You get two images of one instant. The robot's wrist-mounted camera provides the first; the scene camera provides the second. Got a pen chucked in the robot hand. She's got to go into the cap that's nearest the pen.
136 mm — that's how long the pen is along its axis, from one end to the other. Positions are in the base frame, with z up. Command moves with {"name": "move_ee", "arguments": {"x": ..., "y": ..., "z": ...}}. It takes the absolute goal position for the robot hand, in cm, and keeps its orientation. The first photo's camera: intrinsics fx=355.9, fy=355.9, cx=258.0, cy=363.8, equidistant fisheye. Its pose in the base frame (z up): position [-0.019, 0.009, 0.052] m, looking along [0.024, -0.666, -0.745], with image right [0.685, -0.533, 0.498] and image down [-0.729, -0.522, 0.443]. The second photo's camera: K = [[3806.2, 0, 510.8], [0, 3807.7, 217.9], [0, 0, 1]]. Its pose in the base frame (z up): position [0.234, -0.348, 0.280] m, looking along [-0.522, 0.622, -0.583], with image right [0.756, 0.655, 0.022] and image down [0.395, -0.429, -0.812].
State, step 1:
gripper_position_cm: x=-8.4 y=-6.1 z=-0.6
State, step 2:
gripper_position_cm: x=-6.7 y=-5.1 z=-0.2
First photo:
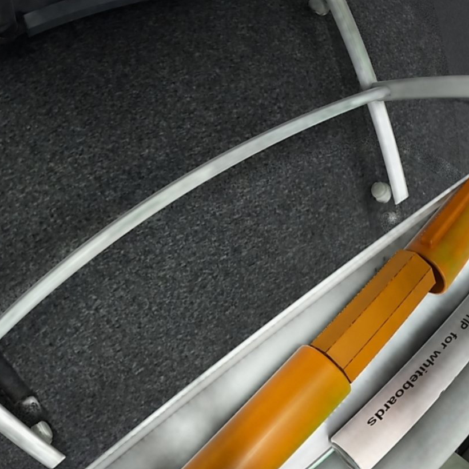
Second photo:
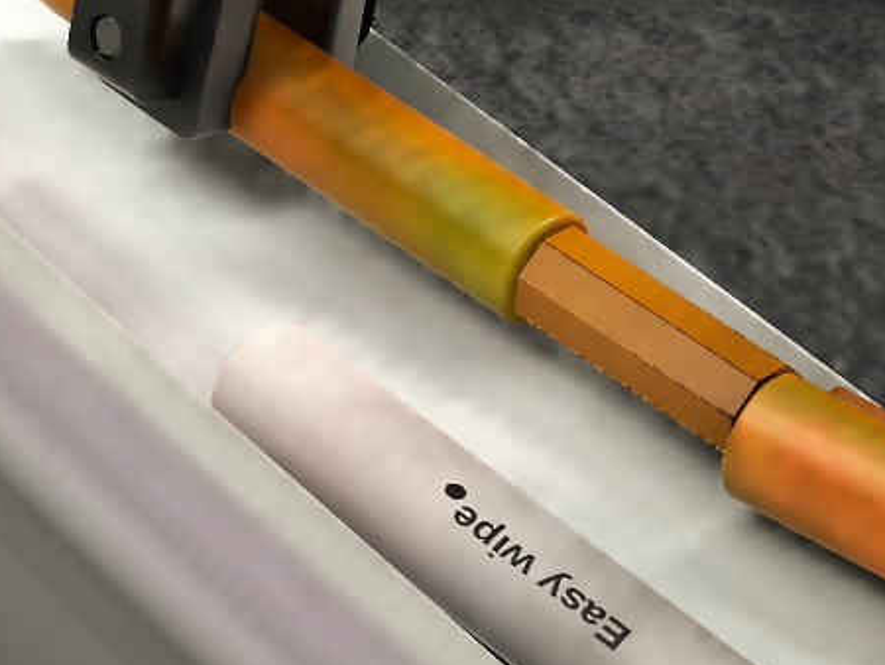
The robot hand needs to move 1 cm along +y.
{"name": "move_ee", "arguments": {"x": -6.7, "y": -4.1, "z": -0.2}}

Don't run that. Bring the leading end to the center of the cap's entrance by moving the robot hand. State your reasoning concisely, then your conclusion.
Now at x=-6.7 y=-5.1 z=-0.2
Move by x=0.2 y=-0.3 z=0.0
x: -6.7 + 0.2 = -6.5
y: -5.1 - 0.3 = -5.4
z: -0.2 + 0.0 = -0.2
Final answer: {"name": "move_ee", "arguments": {"x": -6.5, "y": -5.4, "z": -0.2}}
